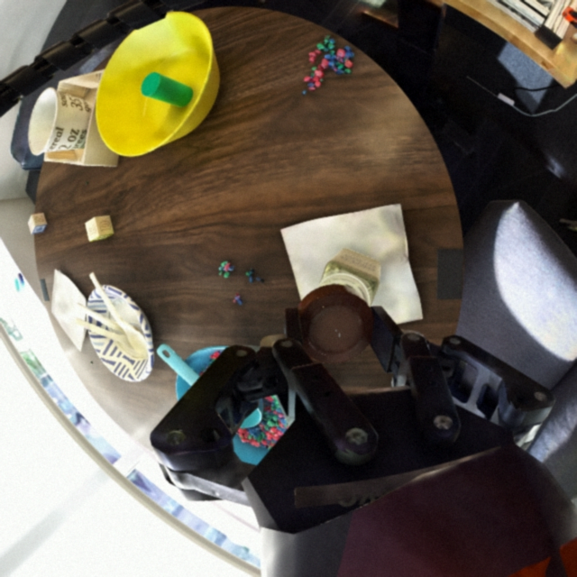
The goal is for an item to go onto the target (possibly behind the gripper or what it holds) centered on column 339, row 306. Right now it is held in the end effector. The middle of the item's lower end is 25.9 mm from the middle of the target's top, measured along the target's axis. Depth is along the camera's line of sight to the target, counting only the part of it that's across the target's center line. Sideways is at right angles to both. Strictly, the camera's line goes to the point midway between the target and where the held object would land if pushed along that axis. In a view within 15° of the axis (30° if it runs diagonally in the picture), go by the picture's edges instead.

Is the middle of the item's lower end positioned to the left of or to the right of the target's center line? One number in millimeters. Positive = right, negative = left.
0

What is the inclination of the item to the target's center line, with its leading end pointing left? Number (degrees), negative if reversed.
+19

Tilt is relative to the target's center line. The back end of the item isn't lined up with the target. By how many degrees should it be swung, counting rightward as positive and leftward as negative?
-19°

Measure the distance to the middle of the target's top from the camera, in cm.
19.7 cm

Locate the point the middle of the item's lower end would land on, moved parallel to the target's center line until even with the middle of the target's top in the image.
[339, 306]

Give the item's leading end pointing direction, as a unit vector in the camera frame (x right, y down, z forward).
[-0.02, -0.33, 0.94]

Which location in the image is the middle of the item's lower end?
[332, 320]

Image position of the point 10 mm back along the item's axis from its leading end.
[335, 328]

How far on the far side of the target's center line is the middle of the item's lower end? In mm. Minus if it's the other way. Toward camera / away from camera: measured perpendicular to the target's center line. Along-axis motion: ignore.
0

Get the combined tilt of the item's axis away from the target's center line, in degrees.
19°
